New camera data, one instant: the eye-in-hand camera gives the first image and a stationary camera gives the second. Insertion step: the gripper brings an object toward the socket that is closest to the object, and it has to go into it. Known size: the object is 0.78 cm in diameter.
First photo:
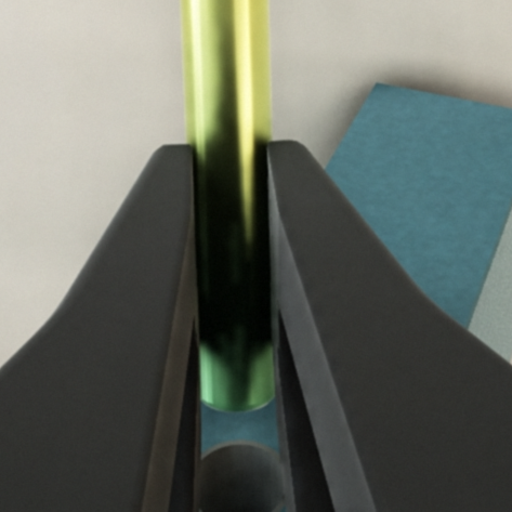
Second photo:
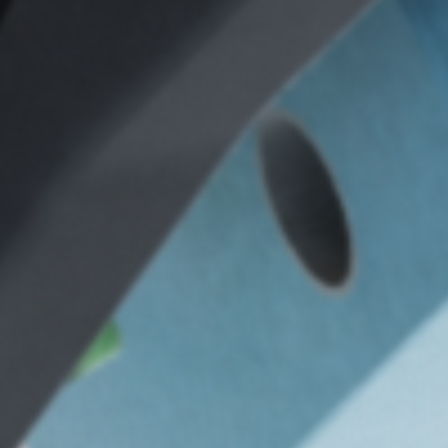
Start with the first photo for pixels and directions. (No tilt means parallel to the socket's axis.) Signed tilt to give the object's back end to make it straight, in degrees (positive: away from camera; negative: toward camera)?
-16°

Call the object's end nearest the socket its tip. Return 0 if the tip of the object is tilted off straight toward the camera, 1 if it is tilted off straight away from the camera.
0

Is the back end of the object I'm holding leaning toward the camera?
No.
